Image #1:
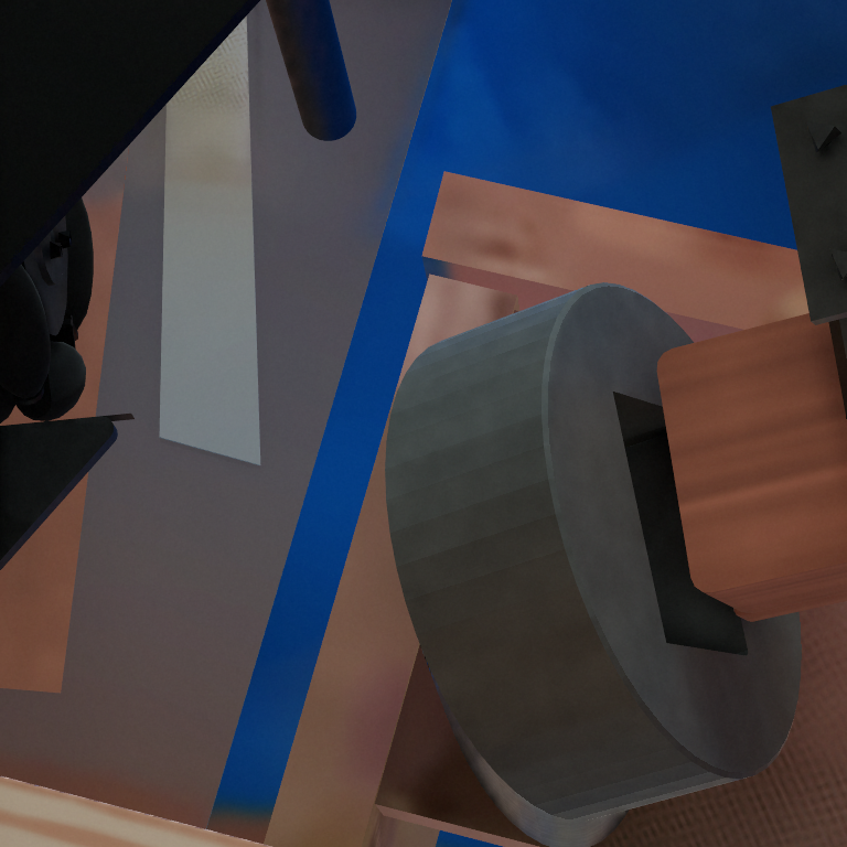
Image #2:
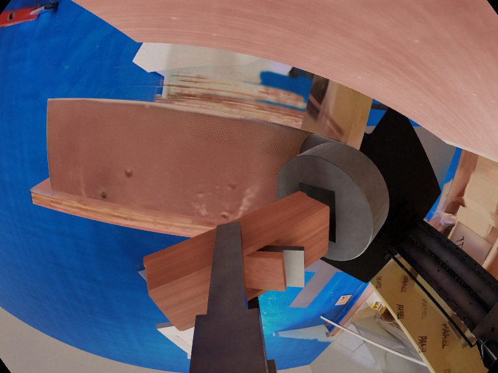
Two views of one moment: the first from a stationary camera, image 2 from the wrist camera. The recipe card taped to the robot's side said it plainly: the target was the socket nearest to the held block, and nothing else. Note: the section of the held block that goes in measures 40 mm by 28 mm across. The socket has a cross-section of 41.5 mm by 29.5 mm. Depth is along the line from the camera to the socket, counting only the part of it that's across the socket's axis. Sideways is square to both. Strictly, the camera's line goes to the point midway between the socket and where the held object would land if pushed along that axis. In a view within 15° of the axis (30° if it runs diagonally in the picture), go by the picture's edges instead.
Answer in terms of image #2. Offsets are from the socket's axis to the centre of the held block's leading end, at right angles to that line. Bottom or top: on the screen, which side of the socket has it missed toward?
bottom
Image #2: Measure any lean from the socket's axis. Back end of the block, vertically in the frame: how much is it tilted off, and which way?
8°, up
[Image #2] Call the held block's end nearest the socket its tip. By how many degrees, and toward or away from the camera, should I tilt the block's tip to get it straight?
4 degrees, away from the camera.
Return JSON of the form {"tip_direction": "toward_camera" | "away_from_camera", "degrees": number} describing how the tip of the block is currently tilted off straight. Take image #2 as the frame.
{"tip_direction": "toward_camera", "degrees": 4}
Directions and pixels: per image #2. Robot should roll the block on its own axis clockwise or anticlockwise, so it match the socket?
anticlockwise
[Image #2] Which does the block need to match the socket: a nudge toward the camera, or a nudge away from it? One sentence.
It needs a nudge toward the camera.
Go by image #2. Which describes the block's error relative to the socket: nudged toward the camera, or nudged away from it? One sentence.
It's nudged away from the camera.
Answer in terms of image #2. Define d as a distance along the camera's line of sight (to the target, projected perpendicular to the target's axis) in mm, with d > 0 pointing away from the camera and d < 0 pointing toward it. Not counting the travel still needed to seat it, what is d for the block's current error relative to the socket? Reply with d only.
3
